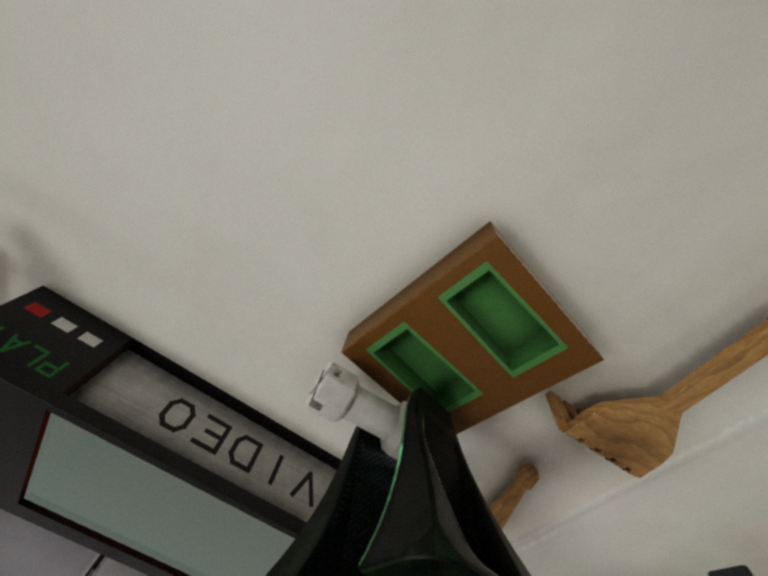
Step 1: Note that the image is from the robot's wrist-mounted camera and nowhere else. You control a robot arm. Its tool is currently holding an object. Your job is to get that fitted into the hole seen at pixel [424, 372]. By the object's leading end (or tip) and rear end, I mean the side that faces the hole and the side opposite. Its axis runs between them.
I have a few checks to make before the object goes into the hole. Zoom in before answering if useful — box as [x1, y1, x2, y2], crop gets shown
[230, 200, 540, 510]
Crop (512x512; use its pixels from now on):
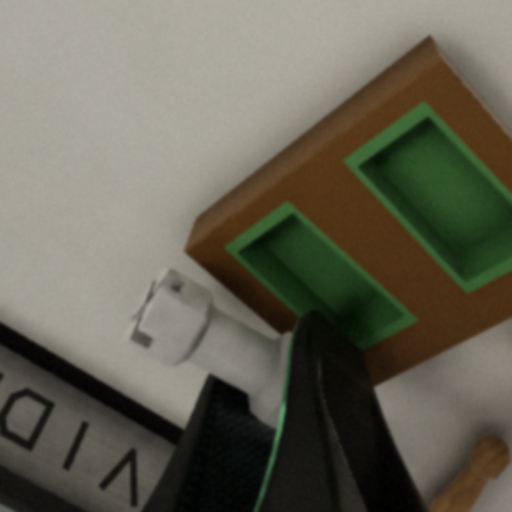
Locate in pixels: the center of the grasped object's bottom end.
(230, 313)
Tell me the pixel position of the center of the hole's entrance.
(320, 285)
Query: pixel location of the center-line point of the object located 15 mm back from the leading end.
(221, 358)
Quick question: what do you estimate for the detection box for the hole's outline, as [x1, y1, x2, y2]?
[234, 210, 405, 350]
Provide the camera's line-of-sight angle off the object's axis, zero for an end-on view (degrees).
46
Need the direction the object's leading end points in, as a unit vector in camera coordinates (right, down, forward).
[0.12, -0.48, 0.87]
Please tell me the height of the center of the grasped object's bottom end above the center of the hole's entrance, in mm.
12.5
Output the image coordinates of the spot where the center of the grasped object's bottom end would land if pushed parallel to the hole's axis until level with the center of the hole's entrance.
(237, 282)
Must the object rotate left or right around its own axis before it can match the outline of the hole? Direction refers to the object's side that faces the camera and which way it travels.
right
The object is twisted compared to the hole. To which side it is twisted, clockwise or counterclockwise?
Counterclockwise
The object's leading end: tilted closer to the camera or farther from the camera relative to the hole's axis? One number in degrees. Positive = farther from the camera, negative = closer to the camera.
0
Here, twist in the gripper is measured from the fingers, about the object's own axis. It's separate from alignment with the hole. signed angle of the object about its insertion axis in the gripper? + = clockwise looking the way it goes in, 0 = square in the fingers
-15°
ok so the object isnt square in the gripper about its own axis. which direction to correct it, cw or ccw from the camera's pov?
cw
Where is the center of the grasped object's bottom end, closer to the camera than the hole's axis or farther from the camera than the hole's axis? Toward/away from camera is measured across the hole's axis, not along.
farther
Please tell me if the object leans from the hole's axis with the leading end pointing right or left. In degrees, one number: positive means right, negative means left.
-1
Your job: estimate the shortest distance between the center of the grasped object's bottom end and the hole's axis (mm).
23.5
